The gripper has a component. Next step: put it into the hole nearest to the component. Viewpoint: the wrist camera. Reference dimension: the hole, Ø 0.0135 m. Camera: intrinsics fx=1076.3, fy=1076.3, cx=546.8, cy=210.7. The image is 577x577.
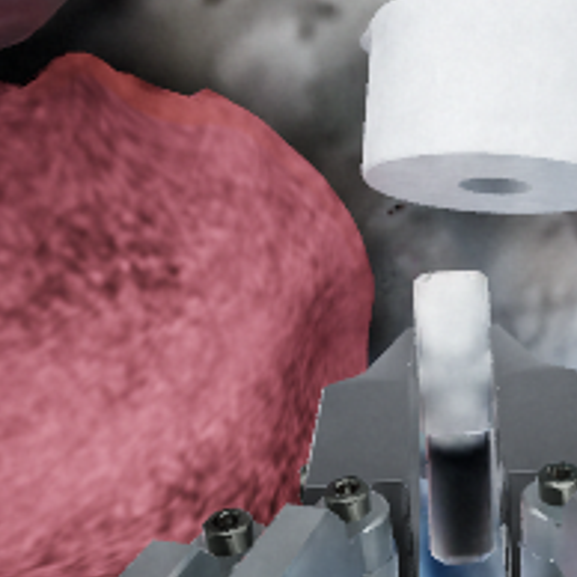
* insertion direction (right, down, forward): [0.04, -0.98, 0.21]
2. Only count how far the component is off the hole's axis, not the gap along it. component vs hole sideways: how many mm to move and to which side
7 mm, right
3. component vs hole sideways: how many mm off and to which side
7 mm, left
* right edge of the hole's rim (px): (533, 188)
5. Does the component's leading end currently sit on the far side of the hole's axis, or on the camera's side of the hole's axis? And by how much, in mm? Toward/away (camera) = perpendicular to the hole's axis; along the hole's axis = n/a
Unclear from this view: somewhere between 8 mm to the camera's side and 3 mm to the far side. A closer look or another angle would help.
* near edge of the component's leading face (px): (450, 271)
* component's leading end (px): (450, 271)
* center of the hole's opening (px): (495, 186)
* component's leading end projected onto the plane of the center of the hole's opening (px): (455, 179)
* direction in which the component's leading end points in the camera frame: [-0.05, -1.00, 0.07]
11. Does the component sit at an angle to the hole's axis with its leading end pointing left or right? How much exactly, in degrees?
6 degrees left
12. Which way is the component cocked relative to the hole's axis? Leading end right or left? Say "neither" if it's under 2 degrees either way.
left
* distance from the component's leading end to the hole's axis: 8 mm
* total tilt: 10 degrees
